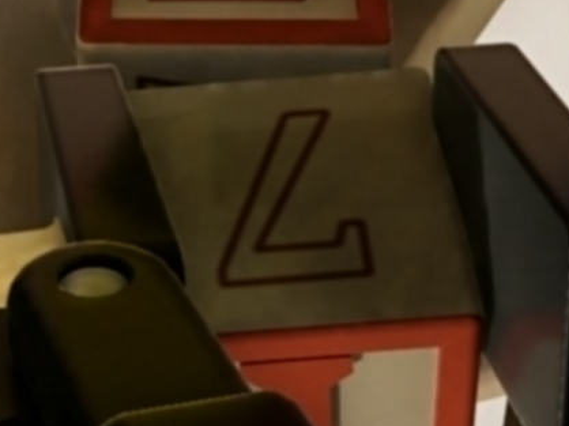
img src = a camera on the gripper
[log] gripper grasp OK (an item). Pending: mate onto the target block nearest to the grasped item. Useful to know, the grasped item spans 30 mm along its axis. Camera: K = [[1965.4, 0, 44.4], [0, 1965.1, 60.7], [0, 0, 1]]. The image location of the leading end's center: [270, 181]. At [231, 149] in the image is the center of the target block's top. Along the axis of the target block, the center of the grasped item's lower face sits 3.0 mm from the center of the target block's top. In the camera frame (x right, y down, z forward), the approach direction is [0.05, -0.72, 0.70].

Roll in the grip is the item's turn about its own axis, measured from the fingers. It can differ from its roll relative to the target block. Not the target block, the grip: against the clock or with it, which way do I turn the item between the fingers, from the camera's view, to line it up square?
with
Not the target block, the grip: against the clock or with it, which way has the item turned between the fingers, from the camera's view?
against
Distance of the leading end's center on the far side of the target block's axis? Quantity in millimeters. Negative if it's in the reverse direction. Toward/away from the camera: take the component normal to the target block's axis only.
2
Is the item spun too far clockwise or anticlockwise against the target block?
anticlockwise
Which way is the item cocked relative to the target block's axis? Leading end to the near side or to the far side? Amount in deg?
1° to the far side
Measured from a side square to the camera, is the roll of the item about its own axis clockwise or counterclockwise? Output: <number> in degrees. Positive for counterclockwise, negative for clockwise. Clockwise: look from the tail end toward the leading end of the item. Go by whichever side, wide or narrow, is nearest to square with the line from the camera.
-4
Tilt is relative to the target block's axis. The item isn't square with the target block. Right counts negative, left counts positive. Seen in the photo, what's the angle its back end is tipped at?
-4°
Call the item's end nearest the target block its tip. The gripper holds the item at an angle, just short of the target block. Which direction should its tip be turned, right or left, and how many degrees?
Right, 4 degrees
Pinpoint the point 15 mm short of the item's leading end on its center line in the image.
[286, 300]
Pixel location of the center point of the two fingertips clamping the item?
[272, 157]
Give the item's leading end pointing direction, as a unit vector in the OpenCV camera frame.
[-0.02, -0.69, 0.72]
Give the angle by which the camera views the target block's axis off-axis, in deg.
48
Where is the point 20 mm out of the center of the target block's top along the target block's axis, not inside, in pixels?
[234, 311]
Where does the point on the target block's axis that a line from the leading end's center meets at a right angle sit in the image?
[231, 172]
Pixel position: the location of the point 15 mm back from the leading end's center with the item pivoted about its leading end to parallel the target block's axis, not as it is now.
[274, 303]
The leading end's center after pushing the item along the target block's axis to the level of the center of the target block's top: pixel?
[269, 159]
